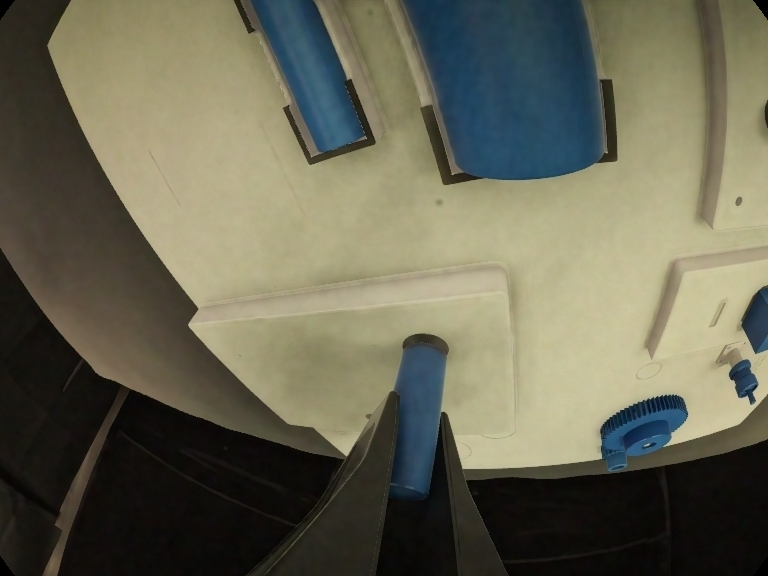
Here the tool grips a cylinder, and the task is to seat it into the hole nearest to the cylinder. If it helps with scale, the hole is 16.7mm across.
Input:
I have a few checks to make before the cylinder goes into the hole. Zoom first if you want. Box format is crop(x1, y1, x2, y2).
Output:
crop(320, 310, 550, 540)
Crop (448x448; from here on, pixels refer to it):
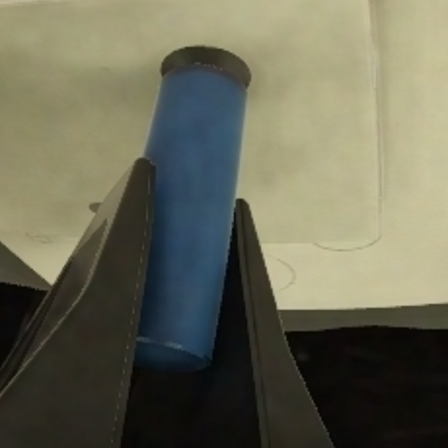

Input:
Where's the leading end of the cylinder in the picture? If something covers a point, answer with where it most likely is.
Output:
[203, 91]

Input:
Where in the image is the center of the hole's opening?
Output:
[205, 75]

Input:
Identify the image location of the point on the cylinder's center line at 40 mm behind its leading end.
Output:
[164, 298]

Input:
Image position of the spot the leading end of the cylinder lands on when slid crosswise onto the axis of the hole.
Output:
[203, 93]

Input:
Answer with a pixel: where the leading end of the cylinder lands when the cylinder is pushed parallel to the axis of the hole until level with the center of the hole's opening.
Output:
[206, 74]

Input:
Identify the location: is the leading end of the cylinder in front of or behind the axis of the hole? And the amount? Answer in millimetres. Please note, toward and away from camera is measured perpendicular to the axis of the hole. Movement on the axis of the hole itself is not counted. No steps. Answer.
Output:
0 mm

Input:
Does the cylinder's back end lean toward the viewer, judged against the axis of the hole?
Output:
Yes

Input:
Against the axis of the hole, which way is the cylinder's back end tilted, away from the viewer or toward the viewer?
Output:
Toward
